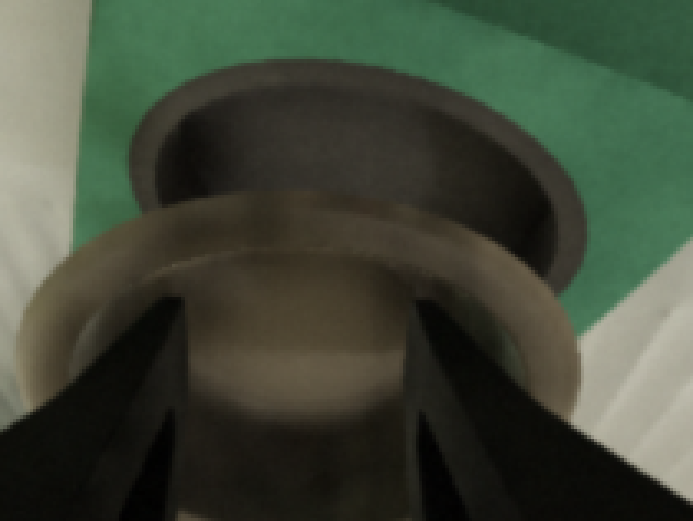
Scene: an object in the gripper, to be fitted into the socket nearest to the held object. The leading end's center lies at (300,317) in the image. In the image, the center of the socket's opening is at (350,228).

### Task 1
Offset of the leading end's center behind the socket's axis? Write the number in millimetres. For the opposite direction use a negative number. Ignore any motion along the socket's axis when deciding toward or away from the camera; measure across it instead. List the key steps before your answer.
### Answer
Leading end at (300,317), socket at (350,228)
Gap along the axis ≈ 9.9 mm
Pushed straight in, it lands at (316,258)
Its miss has a component of 37.3 px away from the viewer
Scale that way ≈ 3.9 px/mm
Offset = 37.3 / 3.9 = 9.6 mm
So: +9.6
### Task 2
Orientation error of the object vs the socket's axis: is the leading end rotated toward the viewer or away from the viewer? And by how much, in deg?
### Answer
away, 18°
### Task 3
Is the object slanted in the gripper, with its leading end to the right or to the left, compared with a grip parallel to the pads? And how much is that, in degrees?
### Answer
right, 1°
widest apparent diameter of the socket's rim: 410 px
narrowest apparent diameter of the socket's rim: 235 px
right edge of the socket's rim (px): (547,274)
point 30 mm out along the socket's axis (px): (298,435)
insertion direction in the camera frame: [0.24, -0.69, 0.68]
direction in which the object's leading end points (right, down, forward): [0.05, -0.48, 0.88]
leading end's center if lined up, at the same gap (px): (335,291)
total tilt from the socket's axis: 20°
